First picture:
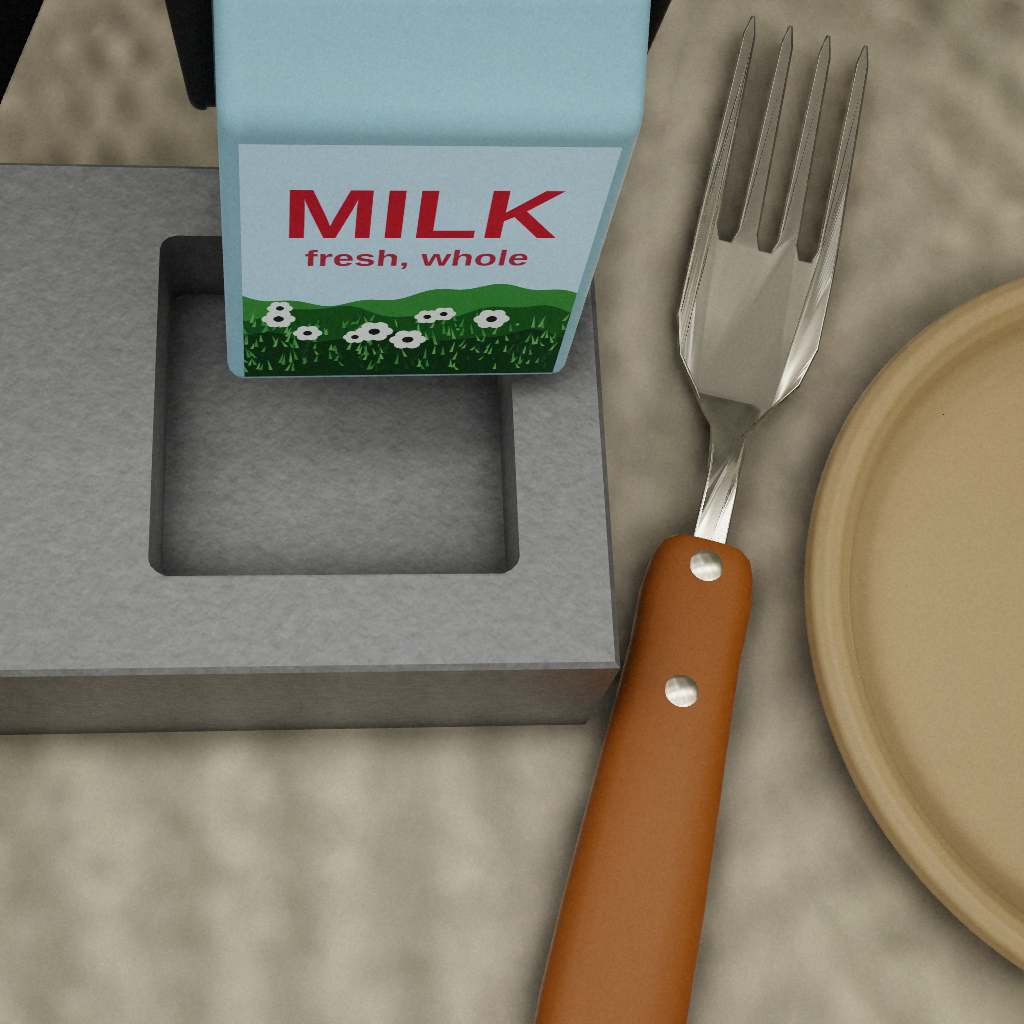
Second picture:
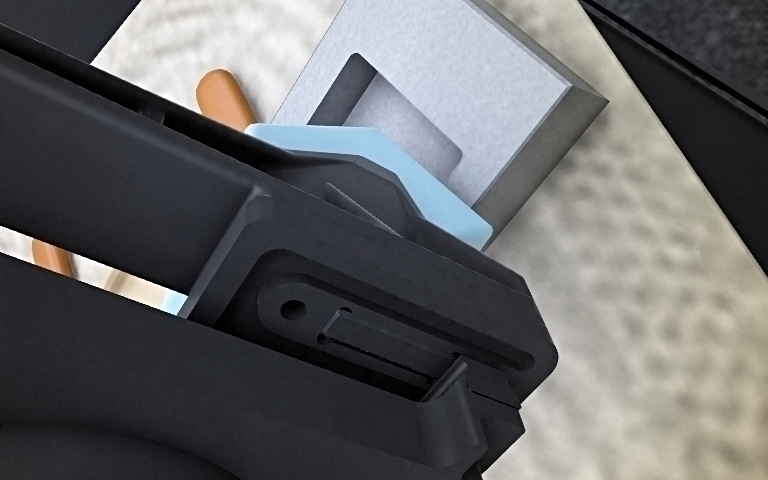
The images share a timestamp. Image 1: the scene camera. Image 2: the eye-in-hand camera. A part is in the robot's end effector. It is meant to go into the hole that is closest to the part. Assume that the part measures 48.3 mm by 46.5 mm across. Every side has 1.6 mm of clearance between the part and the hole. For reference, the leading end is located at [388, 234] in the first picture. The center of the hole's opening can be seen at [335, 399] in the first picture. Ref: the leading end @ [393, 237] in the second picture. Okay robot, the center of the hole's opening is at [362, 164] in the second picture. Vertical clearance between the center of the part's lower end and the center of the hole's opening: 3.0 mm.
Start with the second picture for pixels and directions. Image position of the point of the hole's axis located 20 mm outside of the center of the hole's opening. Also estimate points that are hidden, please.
[321, 160]
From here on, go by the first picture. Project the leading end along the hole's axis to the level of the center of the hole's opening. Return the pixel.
[388, 245]
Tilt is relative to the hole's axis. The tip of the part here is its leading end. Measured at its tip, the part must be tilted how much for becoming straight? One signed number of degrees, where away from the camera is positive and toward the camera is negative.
+5°
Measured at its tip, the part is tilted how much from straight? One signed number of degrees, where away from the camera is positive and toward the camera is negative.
-5°
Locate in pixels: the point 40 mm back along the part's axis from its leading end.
[410, 45]
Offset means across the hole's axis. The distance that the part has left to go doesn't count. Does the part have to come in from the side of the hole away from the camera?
Yes
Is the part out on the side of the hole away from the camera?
Yes
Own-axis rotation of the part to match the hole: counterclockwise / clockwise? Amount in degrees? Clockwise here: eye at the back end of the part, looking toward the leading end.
clockwise, 2°
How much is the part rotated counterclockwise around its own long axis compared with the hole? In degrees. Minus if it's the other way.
2
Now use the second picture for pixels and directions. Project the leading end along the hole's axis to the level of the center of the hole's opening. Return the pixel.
[398, 236]
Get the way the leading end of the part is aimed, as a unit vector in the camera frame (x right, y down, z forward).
[0.52, -0.11, 0.85]
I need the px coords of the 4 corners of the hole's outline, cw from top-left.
[354, 49], [465, 154], [369, 280], [275, 173]
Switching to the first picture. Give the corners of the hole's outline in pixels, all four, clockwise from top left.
[160, 235], [505, 240], [520, 573], [147, 576]
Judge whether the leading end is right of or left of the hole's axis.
right
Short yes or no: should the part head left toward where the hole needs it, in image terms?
Yes
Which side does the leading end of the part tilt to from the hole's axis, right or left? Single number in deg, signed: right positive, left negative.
-2
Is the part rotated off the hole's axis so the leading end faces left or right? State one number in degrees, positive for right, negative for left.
-2
